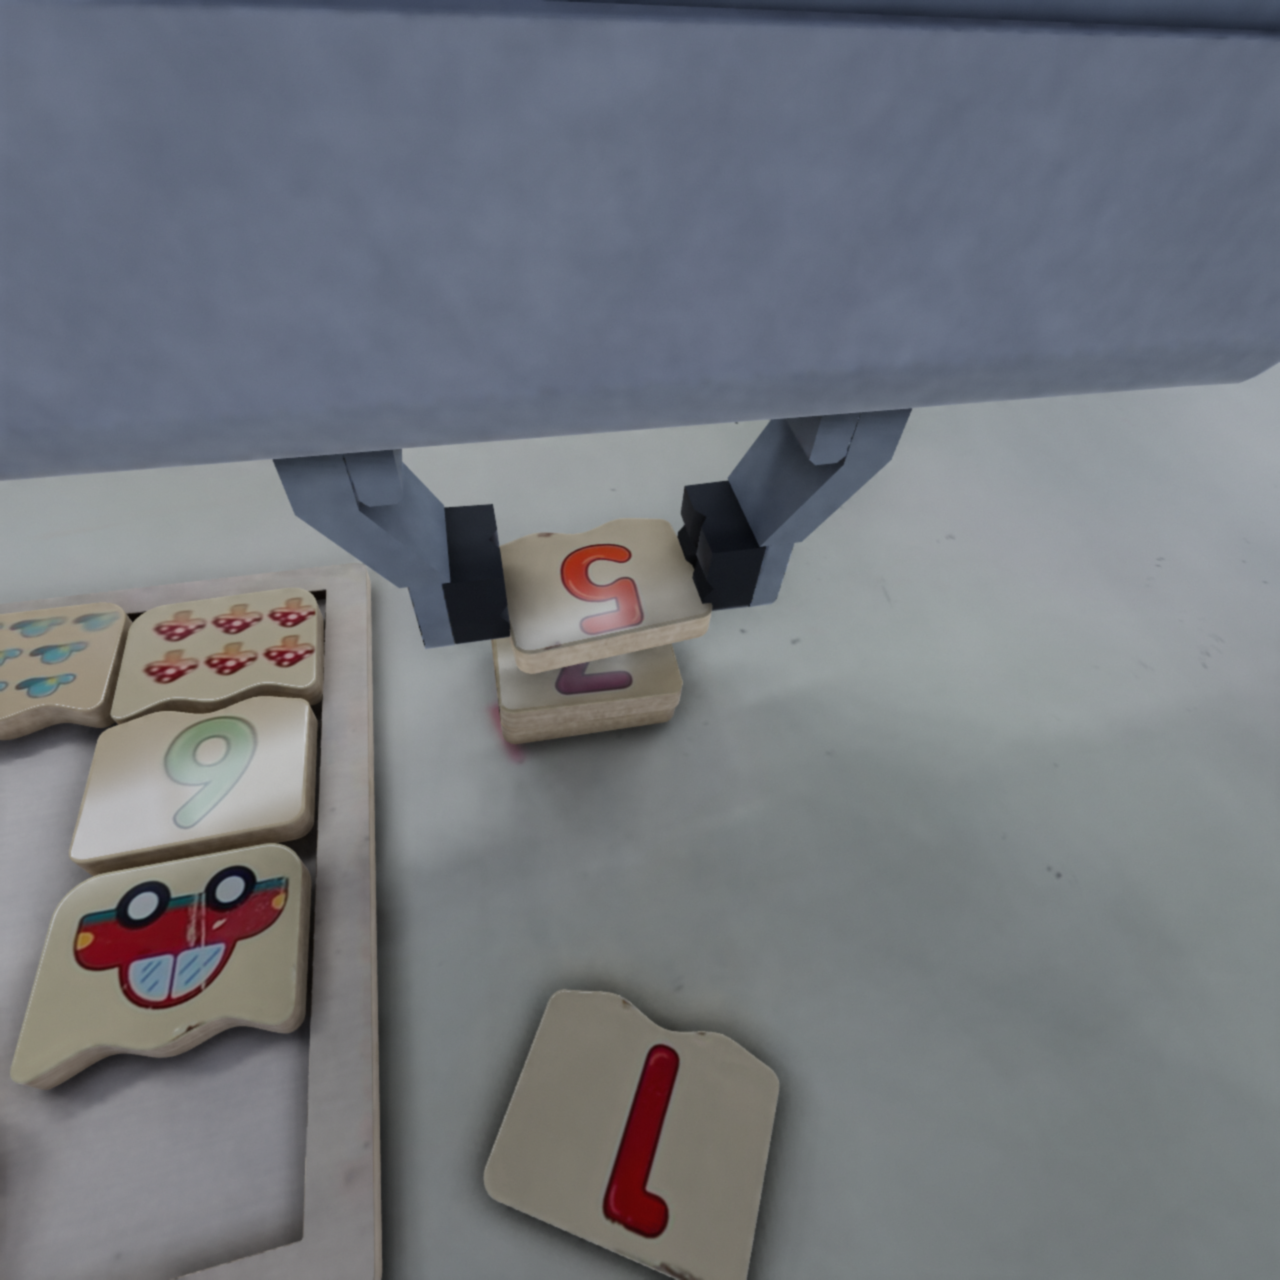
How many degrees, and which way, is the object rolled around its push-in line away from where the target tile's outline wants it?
7° counterclockwise.
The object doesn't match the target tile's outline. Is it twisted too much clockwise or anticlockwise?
anticlockwise
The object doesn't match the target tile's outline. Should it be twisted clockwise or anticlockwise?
clockwise
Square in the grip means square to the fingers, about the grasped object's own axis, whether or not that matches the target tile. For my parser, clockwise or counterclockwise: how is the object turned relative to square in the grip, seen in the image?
counterclockwise
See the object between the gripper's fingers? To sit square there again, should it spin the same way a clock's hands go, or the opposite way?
It should spin the same way as a clock's hands, by 6°.
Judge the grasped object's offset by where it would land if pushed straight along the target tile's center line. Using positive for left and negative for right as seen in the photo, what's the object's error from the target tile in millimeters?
-2.4 mm
